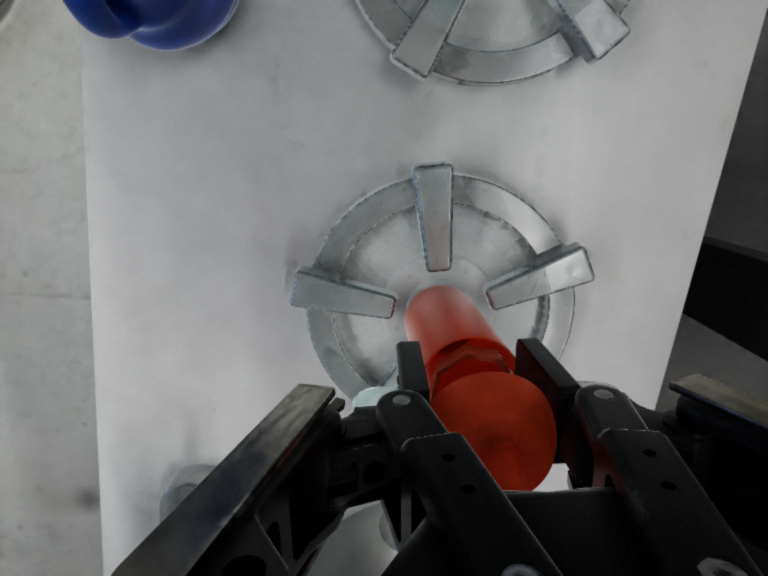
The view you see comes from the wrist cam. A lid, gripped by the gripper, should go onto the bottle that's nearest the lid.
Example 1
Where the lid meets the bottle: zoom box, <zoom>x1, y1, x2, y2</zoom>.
<zoom>280, 240, 590, 550</zoom>
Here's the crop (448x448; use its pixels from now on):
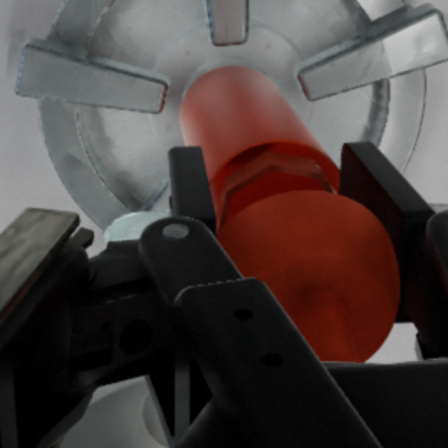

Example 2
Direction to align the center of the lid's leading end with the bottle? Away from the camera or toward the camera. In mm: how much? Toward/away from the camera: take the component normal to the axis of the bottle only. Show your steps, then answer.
Leading end at (297, 272), bottle at (282, 224)
Gap along the axis ≈ 30.1 mm
Pushed straight on, it lands at (274, 200)
Its miss has a component of 25.9 px toward the camera
Scale that way ≈ 4.07 px/mm
Offset = 25.9 / 4.07 = 6.4 mm
Final answer: Away, 6.4 mm

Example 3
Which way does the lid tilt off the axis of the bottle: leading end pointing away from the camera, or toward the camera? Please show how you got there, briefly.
If it were straight, the lid would be seen about 32° from end-on
It's seen about 39° from end-on
Its back end leans 39 - 32 = 7° away from the camera, so its leading end points toward the camera
Final answer: Toward
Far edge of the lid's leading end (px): (321, 343)
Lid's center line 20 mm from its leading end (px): (323, 351)
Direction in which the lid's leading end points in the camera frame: [-0.03, -0.38, 0.92]
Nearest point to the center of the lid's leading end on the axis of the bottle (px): (307, 300)
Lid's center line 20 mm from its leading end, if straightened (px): (319, 339)
